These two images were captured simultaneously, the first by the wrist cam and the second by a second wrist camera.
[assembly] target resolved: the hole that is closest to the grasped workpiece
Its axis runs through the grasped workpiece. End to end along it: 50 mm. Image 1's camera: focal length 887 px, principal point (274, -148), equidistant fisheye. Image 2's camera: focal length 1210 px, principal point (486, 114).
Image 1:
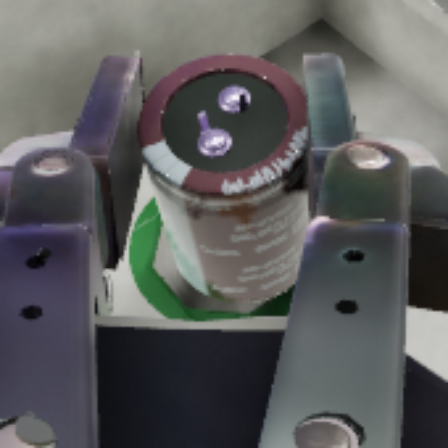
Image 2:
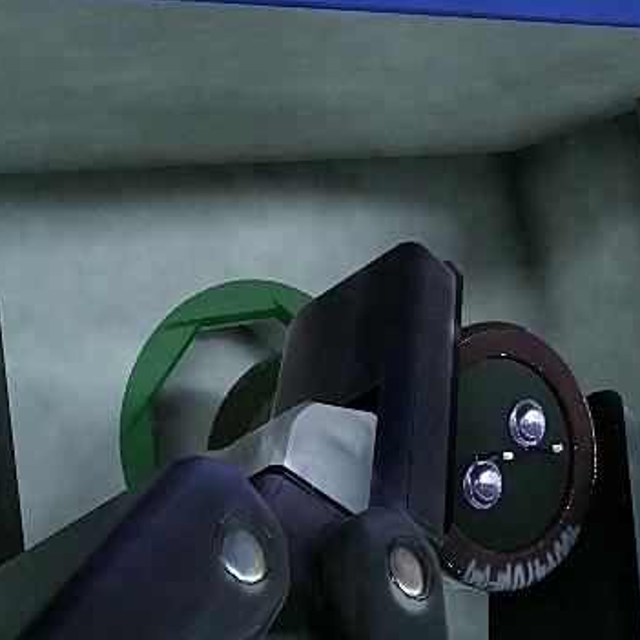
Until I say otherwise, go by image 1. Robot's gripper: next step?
Swing the grasped workpiece's tail end 2.2° farther from the camera, pivoting on its leading end. Shift the grasped workpiece 3.7 mm left and 3.7 mm farther from the camera. Then slide it straight in.
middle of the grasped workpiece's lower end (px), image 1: (244, 242)
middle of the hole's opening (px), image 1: (227, 245)
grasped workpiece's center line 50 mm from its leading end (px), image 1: (222, 105)
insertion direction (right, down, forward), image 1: [0.05, 0.82, 0.57]
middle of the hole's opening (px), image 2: (259, 427)
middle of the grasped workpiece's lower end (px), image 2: (296, 457)
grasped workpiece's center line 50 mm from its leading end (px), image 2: (530, 452)
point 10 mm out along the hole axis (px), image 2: (296, 422)
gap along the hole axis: 6.4 mm
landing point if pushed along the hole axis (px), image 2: (273, 459)
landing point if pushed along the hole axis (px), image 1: (246, 256)
